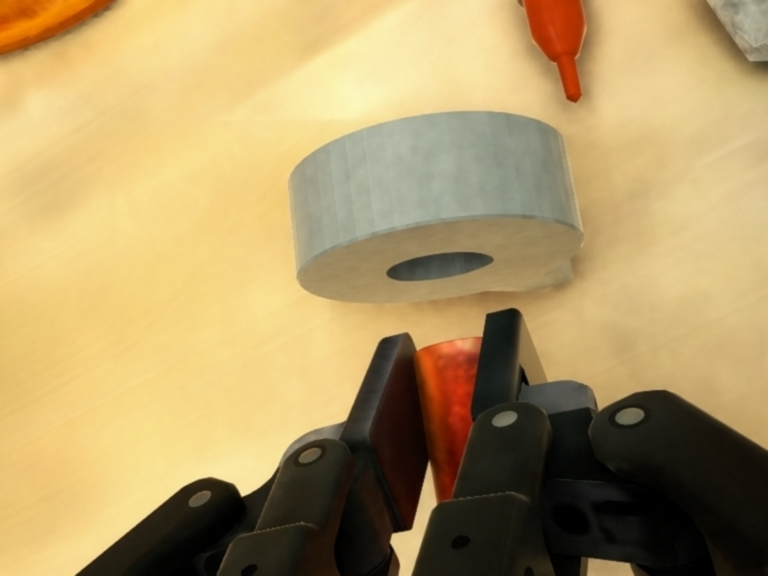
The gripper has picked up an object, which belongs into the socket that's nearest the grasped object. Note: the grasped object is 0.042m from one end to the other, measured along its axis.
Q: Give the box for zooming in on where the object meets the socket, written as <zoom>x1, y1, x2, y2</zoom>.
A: <zoom>280, 150, 590, 460</zoom>
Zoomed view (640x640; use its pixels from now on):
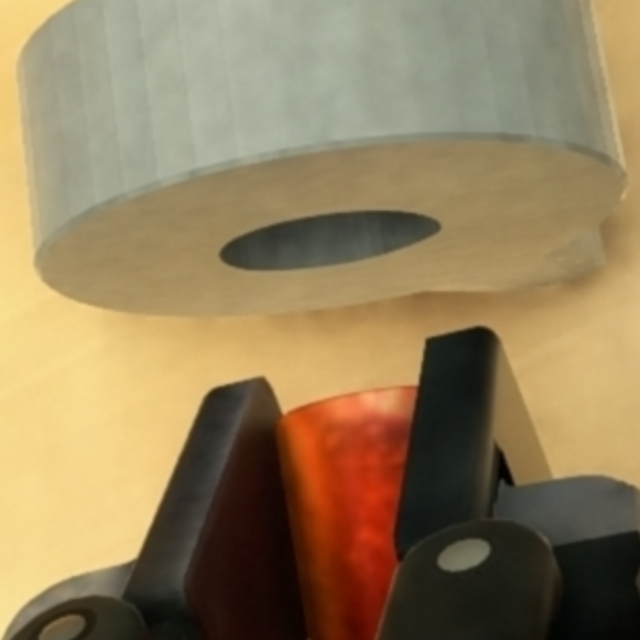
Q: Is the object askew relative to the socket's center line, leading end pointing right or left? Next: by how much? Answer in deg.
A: 1° left
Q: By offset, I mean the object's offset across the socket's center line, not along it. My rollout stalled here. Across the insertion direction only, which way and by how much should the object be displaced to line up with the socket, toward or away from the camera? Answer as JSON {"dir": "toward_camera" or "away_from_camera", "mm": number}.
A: {"dir": "away_from_camera", "mm": 13}
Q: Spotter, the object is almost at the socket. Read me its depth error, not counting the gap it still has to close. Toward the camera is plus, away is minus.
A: +13 mm
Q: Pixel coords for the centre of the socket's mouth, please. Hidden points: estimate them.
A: [330, 241]
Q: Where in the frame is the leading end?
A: [374, 405]
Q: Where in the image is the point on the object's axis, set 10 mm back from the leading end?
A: [390, 505]
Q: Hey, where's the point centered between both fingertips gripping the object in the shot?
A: [381, 442]
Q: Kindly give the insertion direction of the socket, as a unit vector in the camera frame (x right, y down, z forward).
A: [-0.12, -0.96, 0.25]
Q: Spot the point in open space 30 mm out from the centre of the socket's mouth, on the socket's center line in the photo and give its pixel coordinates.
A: [369, 515]
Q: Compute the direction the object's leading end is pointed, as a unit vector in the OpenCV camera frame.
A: [-0.14, -0.96, 0.26]
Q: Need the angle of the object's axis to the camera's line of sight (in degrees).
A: 80
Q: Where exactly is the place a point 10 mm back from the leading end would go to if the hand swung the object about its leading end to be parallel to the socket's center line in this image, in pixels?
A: [389, 506]
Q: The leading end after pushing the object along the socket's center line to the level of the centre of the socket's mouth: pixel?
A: [344, 205]
